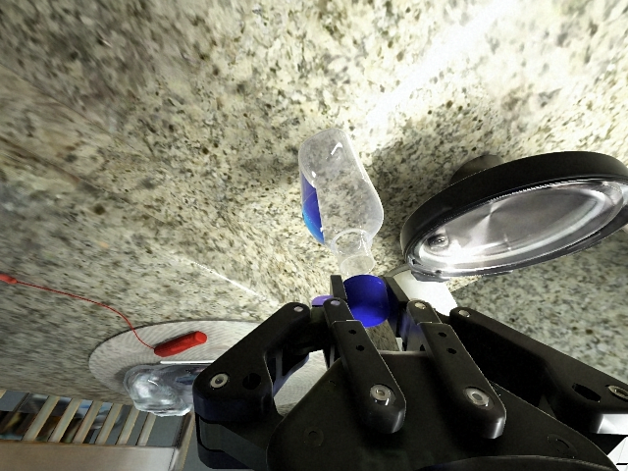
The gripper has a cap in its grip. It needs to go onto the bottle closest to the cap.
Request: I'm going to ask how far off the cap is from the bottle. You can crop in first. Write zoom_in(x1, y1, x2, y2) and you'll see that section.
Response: zoom_in(310, 220, 420, 330)
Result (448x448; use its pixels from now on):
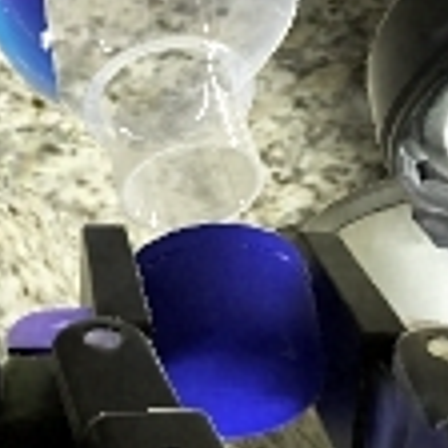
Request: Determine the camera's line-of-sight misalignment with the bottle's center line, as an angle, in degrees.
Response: 52°
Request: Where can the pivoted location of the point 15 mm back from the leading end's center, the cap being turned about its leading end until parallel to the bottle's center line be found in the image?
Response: (234, 368)
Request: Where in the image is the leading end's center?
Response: (212, 283)
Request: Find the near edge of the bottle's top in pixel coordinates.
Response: (178, 140)
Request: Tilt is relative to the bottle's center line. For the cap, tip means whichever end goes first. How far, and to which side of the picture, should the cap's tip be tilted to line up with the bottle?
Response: 5° to the left
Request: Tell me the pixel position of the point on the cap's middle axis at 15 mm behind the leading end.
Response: (224, 365)
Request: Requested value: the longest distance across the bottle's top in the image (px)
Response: 148 px
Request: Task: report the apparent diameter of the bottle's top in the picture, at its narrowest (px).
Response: 92 px
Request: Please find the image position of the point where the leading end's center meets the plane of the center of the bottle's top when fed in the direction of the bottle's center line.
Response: (188, 196)
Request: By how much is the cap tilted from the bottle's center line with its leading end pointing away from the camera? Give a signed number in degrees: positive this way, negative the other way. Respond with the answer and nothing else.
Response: 4
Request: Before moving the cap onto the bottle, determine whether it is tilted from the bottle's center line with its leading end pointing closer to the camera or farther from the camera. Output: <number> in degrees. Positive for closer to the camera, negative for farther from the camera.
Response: -4
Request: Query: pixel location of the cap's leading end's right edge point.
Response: (307, 268)
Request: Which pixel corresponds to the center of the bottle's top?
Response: (190, 188)
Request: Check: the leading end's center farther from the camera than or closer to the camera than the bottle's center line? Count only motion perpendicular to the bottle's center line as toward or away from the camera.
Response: farther
